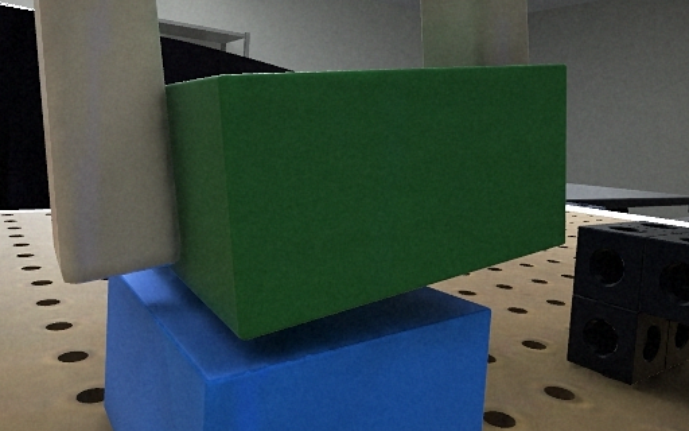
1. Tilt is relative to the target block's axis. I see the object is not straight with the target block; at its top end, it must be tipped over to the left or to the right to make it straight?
It must be tipped to the right.
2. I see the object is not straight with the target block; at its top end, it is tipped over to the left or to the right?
It is tipped to the left.
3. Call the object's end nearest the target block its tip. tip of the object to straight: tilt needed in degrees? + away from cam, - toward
-5°
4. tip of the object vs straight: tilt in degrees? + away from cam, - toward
+5°
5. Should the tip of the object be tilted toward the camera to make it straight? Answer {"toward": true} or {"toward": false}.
{"toward": true}
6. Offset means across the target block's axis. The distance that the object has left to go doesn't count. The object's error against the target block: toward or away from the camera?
Away
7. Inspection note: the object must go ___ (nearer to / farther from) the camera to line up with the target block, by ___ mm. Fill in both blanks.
Nearer to, 1.9 mm
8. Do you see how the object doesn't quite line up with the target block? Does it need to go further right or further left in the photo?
It needs to go further left.
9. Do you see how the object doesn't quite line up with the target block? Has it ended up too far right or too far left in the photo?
It's ended up too far right.
